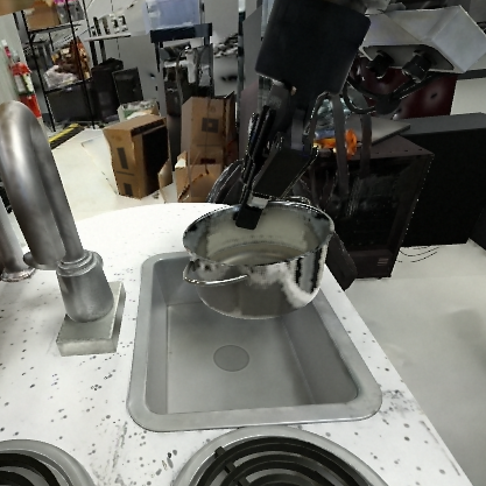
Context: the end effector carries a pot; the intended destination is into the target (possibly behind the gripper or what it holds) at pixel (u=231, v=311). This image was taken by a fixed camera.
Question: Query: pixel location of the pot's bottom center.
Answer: (256, 286)
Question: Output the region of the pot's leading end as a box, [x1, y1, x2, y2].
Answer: [203, 260, 312, 319]
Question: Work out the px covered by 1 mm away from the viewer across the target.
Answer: 0.6
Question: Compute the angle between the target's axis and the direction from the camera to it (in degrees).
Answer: 51°
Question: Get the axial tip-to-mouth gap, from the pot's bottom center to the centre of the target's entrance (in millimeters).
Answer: 13 mm
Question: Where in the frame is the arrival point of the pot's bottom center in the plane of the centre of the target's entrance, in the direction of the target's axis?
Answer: (255, 297)
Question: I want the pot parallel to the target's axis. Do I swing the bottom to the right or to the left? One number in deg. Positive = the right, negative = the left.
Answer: -5
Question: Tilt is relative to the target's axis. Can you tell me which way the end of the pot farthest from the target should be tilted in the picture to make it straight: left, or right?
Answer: Right
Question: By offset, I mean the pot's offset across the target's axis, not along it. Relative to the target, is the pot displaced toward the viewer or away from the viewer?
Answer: Away from the viewer
